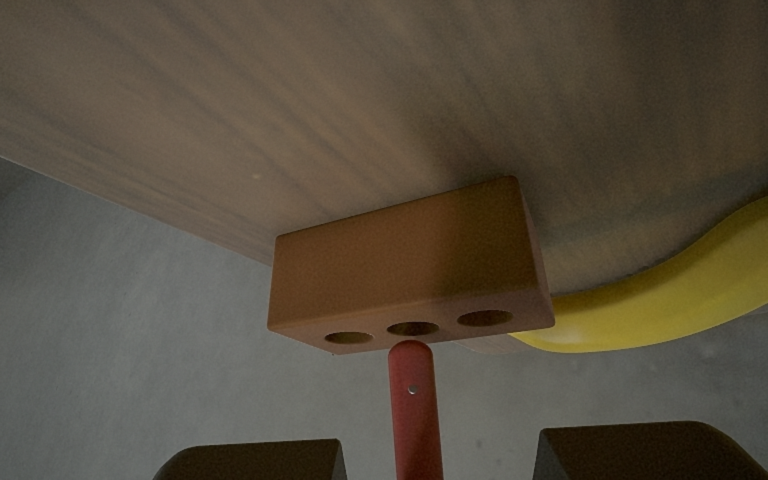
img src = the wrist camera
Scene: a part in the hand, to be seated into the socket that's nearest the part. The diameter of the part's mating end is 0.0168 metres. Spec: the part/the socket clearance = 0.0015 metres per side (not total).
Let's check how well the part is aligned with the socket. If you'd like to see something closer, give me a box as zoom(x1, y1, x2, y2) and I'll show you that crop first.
zoom(280, 240, 520, 480)
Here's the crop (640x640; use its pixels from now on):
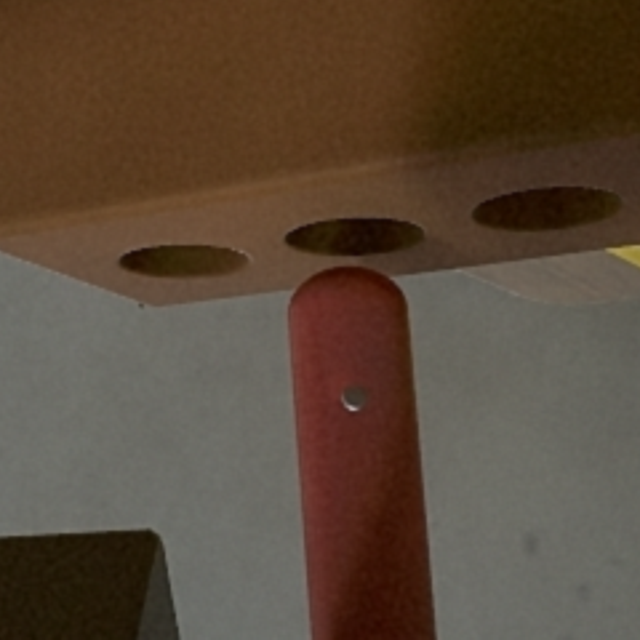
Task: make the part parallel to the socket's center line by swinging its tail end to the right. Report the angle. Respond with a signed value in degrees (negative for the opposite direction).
-1
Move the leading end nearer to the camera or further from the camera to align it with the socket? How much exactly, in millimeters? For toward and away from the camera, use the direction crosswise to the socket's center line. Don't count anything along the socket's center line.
1.6 mm further
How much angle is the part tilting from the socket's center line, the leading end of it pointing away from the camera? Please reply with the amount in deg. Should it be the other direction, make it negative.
1
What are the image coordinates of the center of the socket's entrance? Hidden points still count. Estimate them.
(354, 237)
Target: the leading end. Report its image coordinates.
(344, 270)
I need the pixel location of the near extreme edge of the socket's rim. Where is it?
(353, 217)
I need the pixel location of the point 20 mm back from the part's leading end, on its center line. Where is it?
(356, 419)
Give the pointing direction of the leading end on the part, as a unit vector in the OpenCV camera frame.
[-0.05, -0.88, 0.47]
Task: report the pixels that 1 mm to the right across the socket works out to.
7.0
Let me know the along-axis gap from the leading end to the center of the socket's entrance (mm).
5.1
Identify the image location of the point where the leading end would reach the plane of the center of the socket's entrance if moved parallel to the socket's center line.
(342, 234)
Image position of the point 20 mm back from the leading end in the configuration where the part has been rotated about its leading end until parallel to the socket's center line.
(353, 420)
